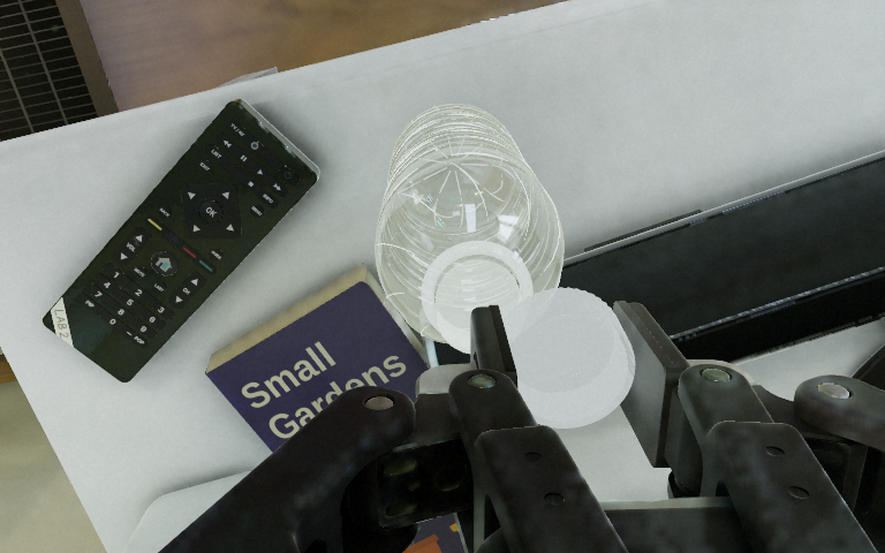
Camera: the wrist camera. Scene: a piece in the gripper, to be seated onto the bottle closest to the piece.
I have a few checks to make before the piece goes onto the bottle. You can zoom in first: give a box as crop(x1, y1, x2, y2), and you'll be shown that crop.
crop(340, 170, 680, 510)
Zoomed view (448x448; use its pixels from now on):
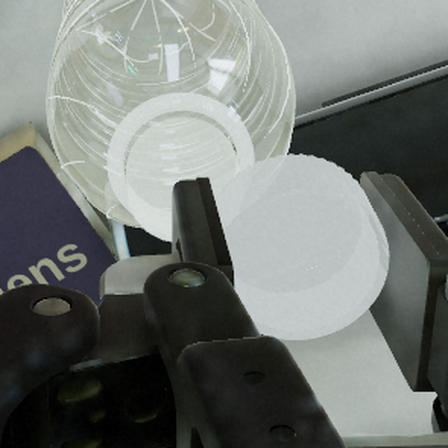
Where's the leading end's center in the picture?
(288, 229)
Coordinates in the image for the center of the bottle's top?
(185, 191)
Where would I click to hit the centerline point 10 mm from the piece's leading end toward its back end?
(299, 258)
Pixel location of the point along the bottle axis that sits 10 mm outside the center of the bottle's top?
(189, 212)
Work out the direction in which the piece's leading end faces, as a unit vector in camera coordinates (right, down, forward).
[-0.02, -0.38, 0.92]
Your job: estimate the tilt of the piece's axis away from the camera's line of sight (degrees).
30°
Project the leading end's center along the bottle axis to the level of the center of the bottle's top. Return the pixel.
(265, 170)
